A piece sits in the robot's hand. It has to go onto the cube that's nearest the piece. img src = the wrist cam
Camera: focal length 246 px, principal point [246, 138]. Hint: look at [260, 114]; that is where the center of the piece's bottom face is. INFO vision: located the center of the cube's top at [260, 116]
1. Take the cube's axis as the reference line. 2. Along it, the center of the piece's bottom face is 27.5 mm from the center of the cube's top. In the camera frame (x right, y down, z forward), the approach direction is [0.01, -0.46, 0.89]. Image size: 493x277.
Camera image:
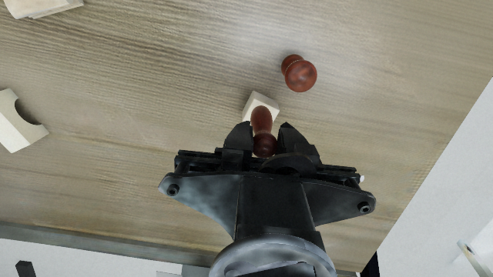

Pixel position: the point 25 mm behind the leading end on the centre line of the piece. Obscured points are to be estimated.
[261, 124]
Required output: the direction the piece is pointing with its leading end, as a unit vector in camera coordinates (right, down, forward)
[0.02, -0.42, 0.91]
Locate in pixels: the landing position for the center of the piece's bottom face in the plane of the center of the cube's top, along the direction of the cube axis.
[259, 103]
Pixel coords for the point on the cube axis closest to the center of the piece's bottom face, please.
[262, 127]
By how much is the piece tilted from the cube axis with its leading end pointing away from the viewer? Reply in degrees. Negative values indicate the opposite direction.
3
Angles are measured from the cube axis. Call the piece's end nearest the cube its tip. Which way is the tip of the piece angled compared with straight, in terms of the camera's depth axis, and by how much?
Away from the camera, 3°
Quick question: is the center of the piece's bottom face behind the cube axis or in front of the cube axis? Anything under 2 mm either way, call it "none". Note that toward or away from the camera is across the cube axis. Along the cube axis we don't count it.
In front
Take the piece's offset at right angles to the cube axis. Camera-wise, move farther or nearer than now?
Farther
